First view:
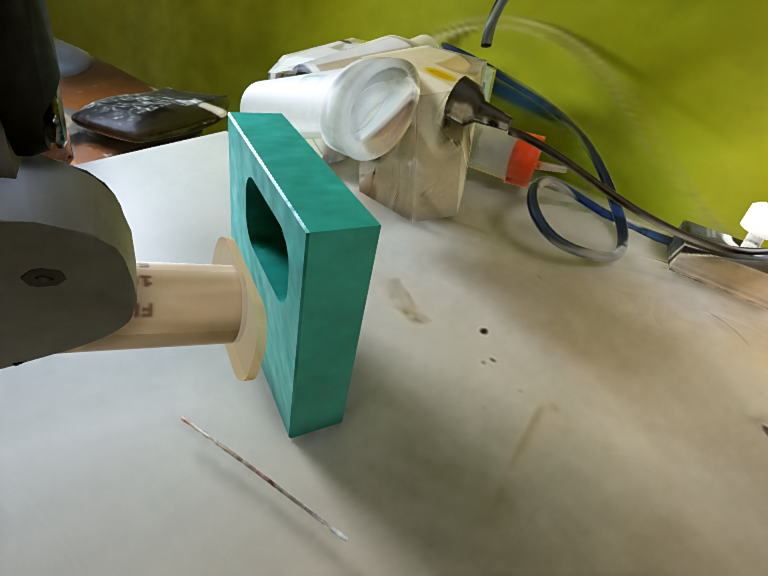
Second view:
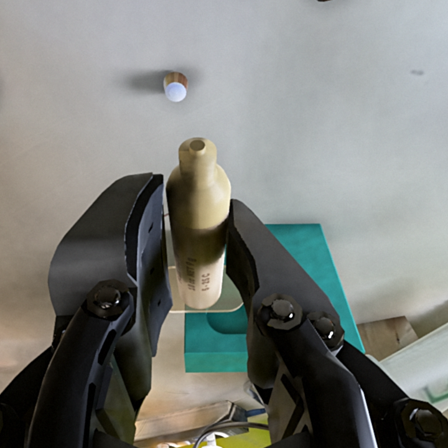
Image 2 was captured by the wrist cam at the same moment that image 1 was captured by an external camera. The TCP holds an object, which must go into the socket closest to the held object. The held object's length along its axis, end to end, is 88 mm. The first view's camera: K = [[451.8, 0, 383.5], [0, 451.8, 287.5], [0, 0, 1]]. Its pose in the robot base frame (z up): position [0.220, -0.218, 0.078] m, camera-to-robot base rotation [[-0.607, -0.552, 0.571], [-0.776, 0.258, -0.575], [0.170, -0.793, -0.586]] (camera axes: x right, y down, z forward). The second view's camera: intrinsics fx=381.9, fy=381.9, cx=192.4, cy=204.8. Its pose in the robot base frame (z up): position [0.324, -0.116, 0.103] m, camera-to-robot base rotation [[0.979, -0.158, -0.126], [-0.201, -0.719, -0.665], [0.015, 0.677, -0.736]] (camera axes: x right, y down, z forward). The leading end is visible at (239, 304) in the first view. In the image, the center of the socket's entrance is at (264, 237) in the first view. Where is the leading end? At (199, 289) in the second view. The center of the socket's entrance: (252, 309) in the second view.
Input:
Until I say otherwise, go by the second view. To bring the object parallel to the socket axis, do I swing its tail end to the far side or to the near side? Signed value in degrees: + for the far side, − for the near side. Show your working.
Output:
Leading end at (199, 289)
50 mm back along its center line: (198, 227)
If it were straight, that would be at (198, 203)
The difference has a component of 21.6 px to the near side
At about 2.1 px/mm, that's 21.6 / 2.1 = 10.3 mm
Its tail end leans asin(10.3 / 50) = 12° that way, so its leading end points to the far side
So: 12

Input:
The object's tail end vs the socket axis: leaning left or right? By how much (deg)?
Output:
Right, 1°

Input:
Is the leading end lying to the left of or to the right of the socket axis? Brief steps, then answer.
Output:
Leading end at (199, 289), socket at (252, 309)
Gap along the axis ≈ 12.7 mm
Pushed straight in, it lands at (200, 305)
Its miss has a component of 52.9 px left
Scale that way ≈ 2.23 px/mm
Offset = 52.9 / 2.23 = 23.7 mm
So: Left

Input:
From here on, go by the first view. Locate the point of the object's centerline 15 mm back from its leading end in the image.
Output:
(170, 304)

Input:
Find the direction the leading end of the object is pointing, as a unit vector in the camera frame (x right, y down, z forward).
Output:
[0.82, 0.01, 0.58]

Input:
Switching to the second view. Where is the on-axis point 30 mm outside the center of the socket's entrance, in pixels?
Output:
(259, 268)

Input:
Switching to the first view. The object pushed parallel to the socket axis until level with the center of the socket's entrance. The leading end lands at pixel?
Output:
(290, 295)

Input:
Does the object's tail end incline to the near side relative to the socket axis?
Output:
Yes
